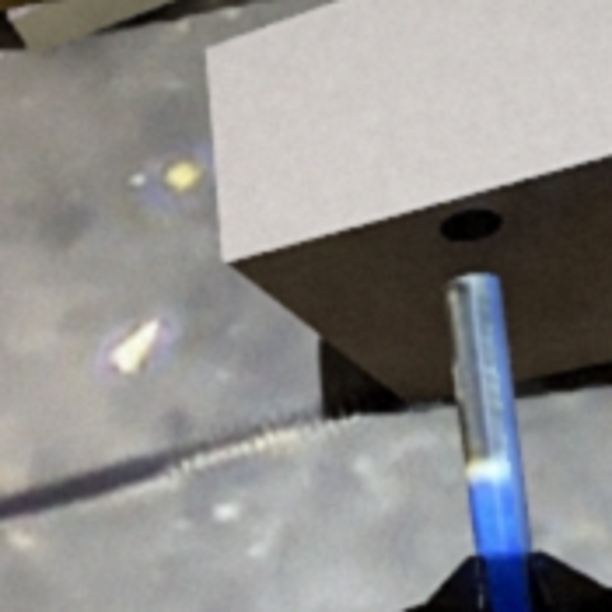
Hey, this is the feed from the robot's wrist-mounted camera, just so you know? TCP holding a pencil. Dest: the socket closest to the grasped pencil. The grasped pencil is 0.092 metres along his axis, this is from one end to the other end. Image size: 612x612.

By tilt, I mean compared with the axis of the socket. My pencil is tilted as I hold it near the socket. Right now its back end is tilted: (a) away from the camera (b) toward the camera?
a
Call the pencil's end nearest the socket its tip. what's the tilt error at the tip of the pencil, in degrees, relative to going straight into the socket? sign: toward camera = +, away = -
+9°
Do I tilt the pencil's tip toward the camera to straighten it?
No.
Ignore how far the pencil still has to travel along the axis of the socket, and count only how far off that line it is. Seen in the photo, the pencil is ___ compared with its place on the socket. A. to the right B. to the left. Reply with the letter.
B
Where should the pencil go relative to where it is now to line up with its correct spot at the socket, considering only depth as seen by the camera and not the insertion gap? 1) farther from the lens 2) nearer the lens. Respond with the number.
2
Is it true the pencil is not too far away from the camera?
No
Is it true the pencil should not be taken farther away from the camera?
Yes
